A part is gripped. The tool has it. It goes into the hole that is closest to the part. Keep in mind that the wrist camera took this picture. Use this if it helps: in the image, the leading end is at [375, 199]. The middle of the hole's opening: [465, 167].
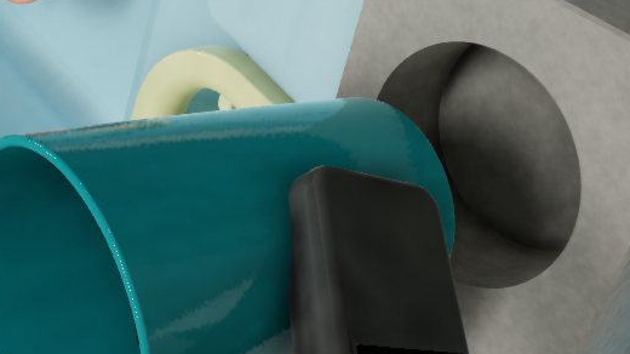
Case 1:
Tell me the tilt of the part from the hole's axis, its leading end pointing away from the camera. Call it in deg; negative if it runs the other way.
-3

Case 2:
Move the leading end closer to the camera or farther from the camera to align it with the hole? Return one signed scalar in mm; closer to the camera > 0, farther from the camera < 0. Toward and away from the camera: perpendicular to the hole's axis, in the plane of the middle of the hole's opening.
10.3

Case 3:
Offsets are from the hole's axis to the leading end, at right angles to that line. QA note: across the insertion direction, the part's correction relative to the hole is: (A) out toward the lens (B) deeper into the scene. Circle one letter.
A

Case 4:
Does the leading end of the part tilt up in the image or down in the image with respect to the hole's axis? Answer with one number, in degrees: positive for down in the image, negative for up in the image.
2

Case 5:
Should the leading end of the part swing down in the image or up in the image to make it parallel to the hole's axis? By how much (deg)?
2° up
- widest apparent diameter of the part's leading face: 212 px
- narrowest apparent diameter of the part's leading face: 144 px
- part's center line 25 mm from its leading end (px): [241, 246]
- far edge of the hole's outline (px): [380, 202]
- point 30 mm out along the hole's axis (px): [326, 225]
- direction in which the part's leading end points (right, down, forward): [0.74, -0.21, 0.64]
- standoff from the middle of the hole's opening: 9.3 mm
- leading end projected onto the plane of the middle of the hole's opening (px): [414, 183]
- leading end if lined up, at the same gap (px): [426, 183]
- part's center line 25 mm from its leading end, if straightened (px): [250, 250]
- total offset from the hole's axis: 10.3 mm
